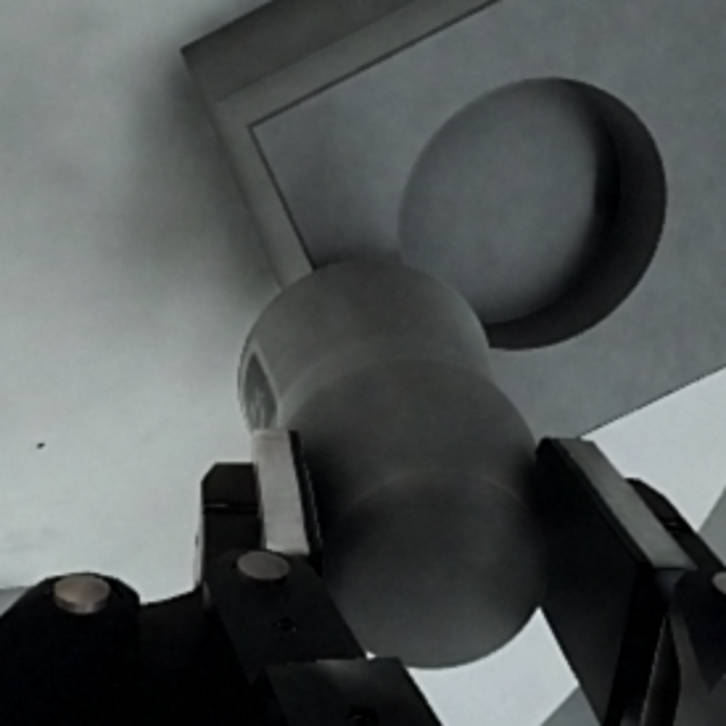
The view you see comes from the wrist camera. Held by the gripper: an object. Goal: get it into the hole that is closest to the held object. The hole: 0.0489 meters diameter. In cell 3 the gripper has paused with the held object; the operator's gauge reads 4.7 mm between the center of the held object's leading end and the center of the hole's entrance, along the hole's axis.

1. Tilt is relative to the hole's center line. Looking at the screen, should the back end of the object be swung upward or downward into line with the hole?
upward

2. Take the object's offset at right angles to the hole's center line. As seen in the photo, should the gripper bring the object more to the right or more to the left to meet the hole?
It should bring it more to the right.

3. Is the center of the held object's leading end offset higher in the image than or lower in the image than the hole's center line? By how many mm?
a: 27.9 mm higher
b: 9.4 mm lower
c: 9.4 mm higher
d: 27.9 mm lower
d

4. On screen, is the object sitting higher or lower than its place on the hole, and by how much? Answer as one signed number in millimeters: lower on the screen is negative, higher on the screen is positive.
-27.9 mm

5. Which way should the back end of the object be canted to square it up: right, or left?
It should be canted right.

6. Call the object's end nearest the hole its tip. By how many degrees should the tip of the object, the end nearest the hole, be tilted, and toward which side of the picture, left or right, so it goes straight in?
7° to the left

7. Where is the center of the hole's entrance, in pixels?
(532, 218)

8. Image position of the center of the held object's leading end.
(363, 380)

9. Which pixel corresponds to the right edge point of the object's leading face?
(490, 383)

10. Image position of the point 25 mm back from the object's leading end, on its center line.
(384, 437)

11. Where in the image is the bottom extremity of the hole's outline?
(518, 350)

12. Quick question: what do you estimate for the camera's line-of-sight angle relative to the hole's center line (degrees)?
26

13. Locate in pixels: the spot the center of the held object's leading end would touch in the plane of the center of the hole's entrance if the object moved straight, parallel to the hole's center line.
(356, 372)

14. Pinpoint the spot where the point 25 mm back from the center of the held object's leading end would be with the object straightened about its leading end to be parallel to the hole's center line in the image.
(405, 431)
